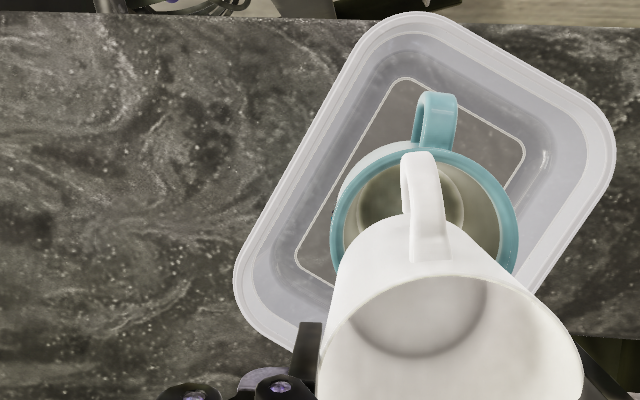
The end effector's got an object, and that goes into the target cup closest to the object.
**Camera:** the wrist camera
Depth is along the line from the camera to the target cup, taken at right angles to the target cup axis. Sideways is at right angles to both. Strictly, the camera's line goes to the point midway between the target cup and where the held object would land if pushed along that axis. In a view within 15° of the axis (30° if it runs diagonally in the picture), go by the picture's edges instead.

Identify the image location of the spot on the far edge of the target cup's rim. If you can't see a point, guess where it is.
(450, 320)
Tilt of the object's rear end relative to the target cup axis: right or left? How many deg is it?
1° right
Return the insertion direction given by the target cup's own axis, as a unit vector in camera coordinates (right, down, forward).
[0.10, -0.13, 0.99]
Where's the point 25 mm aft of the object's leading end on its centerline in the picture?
(419, 310)
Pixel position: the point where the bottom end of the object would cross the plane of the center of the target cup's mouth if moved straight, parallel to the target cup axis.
(410, 283)
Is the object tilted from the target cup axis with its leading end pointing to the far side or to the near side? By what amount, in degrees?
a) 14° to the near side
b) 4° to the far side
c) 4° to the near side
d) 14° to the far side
c
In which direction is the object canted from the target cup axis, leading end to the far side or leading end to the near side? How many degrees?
4° to the near side
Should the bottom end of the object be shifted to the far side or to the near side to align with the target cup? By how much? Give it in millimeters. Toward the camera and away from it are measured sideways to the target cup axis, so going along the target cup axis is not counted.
16 mm to the near side
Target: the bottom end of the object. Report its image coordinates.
(411, 286)
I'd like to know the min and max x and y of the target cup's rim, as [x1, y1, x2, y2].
[337, 156, 511, 323]
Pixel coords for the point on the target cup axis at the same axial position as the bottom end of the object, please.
(423, 244)
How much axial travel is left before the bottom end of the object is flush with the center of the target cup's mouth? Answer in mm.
Hard to tell from nearly end-on: probably 0 to 15 mm. A look from the side would settle it.
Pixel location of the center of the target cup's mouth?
(422, 241)
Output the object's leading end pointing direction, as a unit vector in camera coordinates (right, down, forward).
[0.07, -0.20, 0.98]
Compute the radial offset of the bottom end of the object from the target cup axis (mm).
19
